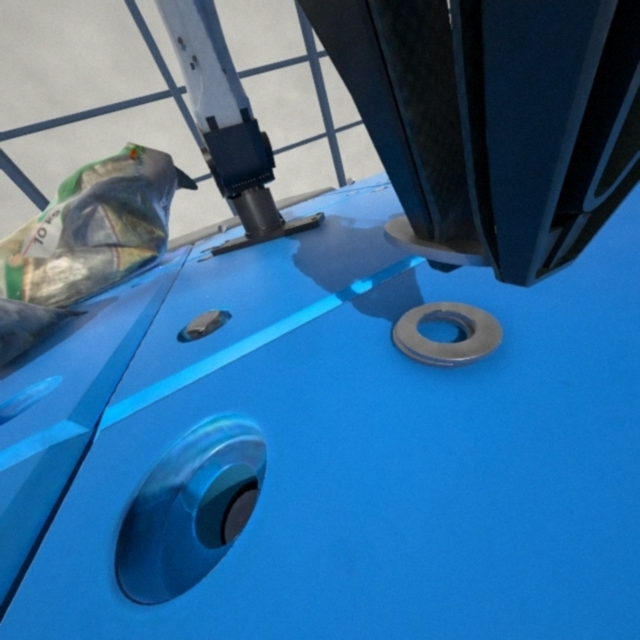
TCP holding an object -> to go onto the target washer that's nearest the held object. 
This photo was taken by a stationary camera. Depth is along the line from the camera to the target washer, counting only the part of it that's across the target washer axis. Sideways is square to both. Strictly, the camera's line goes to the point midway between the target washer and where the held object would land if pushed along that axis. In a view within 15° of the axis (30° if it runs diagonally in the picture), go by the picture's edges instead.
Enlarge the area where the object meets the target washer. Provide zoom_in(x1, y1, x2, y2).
zoom_in(280, 130, 640, 490)
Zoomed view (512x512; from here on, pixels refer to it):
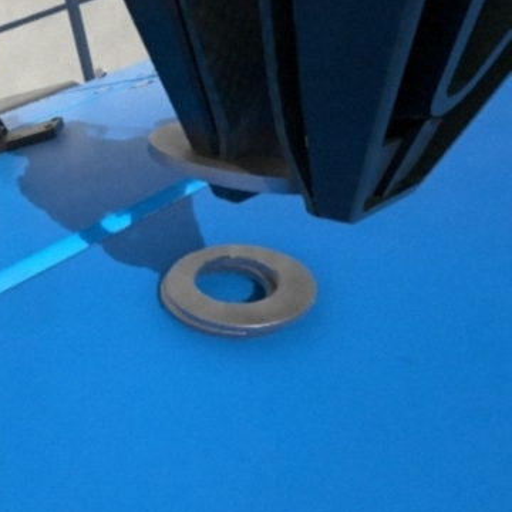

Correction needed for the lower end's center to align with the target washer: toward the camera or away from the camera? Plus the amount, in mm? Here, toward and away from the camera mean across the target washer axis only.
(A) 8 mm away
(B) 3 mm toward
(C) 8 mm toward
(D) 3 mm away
A

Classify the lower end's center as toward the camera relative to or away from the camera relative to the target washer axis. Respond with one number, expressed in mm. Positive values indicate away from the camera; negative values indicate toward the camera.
-8

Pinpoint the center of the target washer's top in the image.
[233, 277]

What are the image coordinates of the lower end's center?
[240, 158]

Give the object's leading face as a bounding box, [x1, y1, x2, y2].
[146, 135, 357, 195]

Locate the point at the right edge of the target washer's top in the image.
[317, 281]

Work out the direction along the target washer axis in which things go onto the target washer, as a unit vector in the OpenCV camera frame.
[0.28, 0.80, 0.54]

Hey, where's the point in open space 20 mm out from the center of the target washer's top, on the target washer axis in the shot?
[237, 198]

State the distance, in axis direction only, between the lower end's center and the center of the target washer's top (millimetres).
31 mm

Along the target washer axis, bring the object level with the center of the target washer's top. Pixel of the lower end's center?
[233, 298]

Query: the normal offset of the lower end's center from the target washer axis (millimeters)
8 mm
